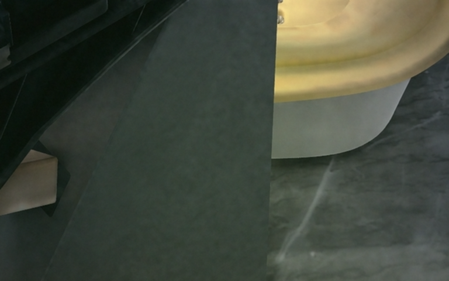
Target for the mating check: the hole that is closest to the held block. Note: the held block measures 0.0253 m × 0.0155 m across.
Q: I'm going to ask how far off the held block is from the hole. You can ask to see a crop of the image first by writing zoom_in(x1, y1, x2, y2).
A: zoom_in(0, 90, 160, 250)
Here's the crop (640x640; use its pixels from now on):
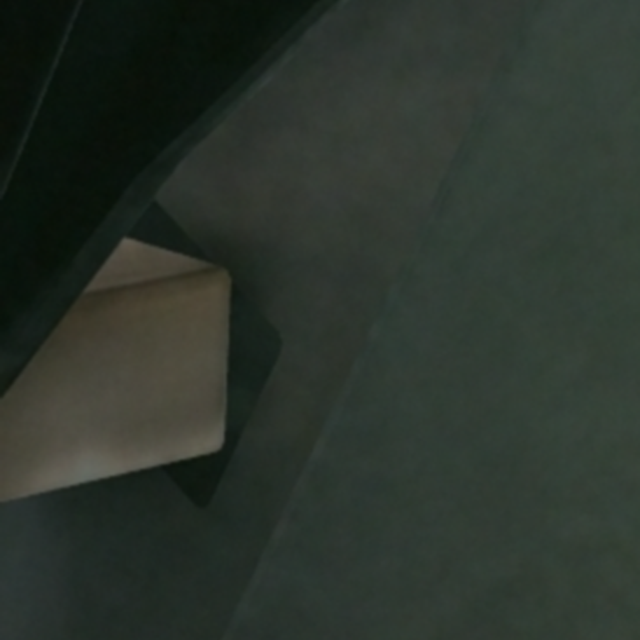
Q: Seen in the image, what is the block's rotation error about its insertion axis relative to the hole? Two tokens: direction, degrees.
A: anticlockwise 25
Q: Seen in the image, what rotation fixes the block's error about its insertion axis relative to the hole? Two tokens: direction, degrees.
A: clockwise 25
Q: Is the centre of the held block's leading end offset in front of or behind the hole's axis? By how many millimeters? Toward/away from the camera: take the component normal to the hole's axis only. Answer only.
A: Behind, 0.3 mm
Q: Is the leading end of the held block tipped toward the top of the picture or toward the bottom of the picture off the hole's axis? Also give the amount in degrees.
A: Up, 5°
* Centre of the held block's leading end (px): (126, 326)
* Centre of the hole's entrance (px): (149, 324)
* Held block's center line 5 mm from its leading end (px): (80, 336)
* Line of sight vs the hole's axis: 49°
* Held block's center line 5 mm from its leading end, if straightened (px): (79, 330)
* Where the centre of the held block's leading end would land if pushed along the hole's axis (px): (146, 324)
